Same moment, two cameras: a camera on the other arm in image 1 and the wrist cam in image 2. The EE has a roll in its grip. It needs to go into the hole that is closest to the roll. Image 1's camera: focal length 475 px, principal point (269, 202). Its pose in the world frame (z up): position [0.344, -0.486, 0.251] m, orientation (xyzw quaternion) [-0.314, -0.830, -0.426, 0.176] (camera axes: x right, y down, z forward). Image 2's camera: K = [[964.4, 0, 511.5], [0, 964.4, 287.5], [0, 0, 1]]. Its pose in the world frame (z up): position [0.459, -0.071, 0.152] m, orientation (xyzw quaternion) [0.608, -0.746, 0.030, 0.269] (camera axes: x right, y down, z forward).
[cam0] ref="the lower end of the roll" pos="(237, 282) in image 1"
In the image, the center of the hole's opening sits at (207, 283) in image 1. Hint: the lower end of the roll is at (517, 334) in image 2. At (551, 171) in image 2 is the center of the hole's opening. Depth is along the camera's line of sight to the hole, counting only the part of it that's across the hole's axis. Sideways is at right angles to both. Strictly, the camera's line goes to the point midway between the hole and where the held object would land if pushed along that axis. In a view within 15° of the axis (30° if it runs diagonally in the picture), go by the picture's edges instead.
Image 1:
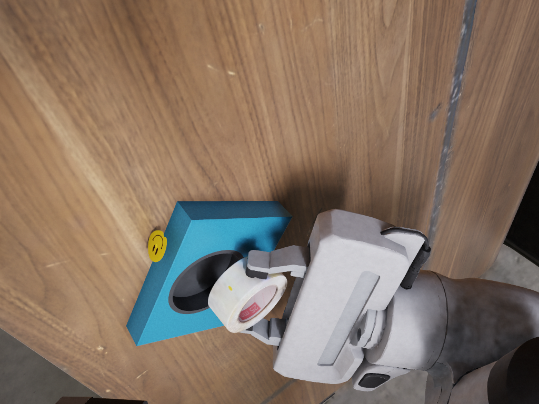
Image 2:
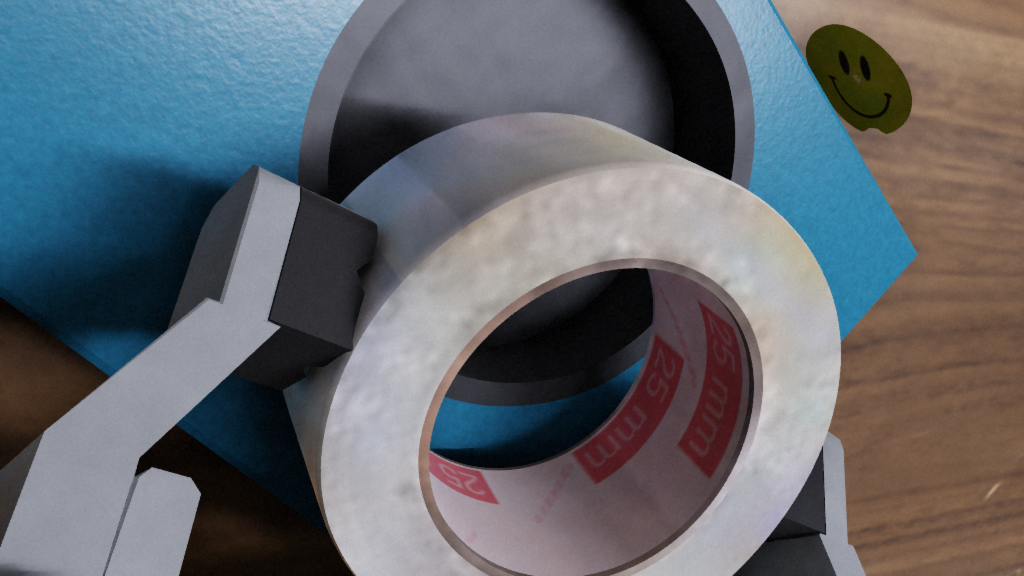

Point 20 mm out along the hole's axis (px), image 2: (621, 197)

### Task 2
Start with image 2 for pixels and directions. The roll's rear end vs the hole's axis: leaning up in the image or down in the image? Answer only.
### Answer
Down

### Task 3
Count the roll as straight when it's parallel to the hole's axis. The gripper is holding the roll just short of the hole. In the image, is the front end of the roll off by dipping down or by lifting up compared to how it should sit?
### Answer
up
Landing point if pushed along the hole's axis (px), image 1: (231, 273)
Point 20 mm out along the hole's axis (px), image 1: (219, 299)
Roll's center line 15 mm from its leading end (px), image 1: (248, 293)
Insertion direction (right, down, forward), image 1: [-0.56, -0.60, 0.58]
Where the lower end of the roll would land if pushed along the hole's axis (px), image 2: (485, 311)

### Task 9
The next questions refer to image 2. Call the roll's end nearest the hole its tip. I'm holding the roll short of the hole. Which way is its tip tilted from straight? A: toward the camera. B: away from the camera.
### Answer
B

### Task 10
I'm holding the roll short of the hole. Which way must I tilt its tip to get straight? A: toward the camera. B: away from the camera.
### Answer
A
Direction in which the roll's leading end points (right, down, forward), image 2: [-0.34, -0.36, 0.87]
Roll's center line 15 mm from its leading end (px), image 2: (557, 381)
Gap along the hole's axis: 11.2 mm
